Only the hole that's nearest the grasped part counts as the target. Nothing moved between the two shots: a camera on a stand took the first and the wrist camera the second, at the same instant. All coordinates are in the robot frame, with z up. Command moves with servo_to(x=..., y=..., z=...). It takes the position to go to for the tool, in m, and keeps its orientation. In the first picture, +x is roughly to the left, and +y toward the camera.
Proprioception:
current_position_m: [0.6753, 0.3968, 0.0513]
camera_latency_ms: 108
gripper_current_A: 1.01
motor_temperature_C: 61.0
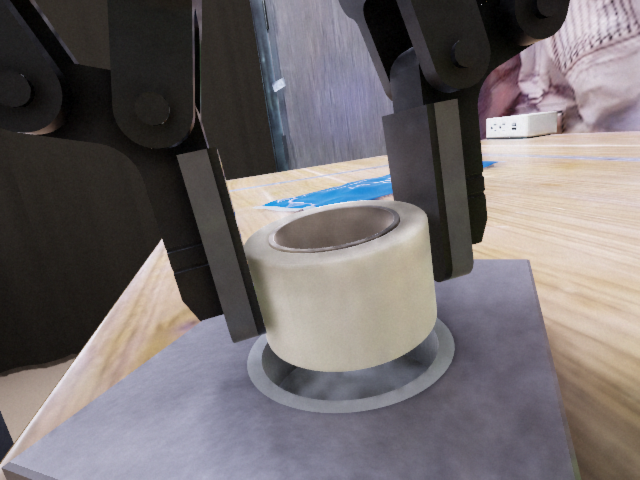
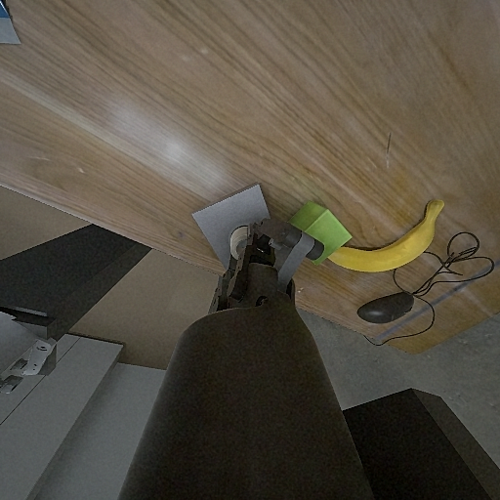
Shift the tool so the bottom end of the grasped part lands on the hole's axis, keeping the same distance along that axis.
servo_to(x=0.6766, y=0.3982, z=0.0513)
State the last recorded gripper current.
1.01 A
